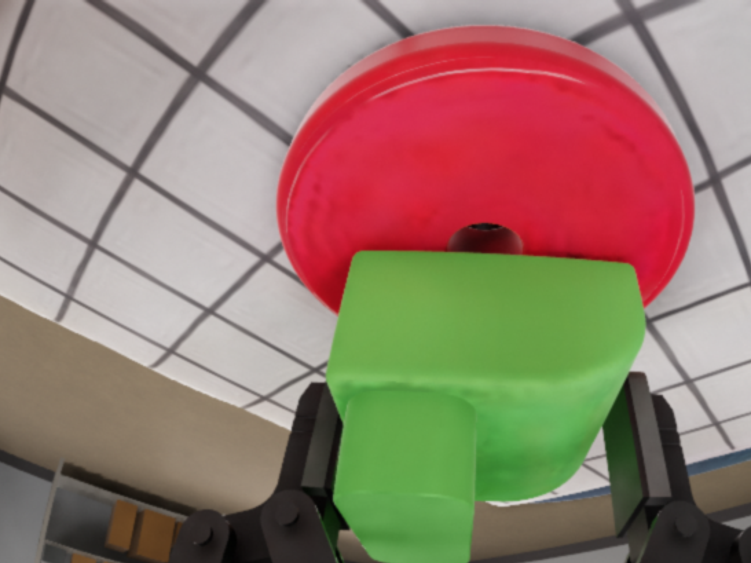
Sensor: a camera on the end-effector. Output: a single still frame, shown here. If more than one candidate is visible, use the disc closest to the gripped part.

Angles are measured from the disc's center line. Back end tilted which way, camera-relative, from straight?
Toward the camera.
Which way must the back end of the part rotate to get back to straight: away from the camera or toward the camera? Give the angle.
Away from the camera, 2°
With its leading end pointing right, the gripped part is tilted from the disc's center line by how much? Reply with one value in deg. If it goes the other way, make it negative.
1
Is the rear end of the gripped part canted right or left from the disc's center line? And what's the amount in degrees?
1° left
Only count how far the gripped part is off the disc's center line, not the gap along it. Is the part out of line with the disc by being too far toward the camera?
No
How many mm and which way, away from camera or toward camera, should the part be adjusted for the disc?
30.2 mm toward the camera.
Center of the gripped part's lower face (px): (488, 340)
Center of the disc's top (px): (485, 252)
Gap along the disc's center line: 3.4 mm
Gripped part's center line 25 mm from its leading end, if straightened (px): (488, 424)
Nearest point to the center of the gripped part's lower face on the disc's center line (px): (485, 263)
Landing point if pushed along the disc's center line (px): (488, 330)
